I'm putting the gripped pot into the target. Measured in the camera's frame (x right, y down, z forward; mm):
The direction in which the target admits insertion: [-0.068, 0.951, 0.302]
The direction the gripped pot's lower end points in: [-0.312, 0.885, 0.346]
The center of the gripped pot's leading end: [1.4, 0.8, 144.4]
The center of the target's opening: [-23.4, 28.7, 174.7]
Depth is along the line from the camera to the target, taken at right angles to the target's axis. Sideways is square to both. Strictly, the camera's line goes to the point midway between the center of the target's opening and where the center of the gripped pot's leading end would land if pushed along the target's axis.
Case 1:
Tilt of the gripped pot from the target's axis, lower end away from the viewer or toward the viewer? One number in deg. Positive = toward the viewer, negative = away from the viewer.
-4

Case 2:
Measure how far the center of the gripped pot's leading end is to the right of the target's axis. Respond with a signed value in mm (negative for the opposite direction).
21

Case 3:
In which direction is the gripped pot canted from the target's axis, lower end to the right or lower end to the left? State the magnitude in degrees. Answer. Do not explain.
left, 14°

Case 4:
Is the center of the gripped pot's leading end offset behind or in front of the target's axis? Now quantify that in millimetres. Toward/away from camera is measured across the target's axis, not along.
in front, 21 mm
